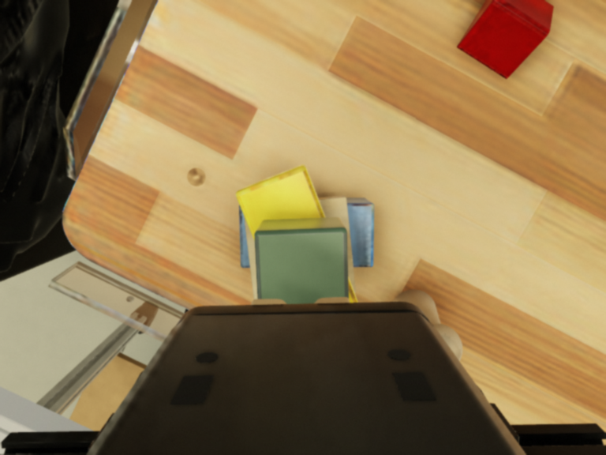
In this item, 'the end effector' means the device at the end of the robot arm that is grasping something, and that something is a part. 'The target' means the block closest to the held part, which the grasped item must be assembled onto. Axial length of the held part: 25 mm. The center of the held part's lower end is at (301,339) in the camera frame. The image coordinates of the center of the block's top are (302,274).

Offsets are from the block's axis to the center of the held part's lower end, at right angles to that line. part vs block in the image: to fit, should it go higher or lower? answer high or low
high

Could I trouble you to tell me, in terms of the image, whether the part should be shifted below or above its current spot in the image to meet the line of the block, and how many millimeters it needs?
Above, 9.7 mm

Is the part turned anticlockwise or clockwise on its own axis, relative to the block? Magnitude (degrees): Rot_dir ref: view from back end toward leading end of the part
Clockwise, 1 degree

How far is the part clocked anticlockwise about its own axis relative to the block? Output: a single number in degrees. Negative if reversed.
-1

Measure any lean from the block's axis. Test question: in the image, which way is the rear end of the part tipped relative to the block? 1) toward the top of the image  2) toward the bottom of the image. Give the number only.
2

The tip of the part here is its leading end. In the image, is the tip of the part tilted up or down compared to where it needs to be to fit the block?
up
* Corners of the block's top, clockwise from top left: (253,231), (347,227), (349,316), (258,319)
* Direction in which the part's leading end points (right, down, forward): [-0.01, -0.36, 0.93]
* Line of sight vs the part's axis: 34 degrees

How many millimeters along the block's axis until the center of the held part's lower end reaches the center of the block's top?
Can't tell exactly from nearly end-on: roughly 23 to 41 mm. A side view would settle it.
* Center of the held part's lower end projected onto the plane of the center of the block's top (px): (302,303)
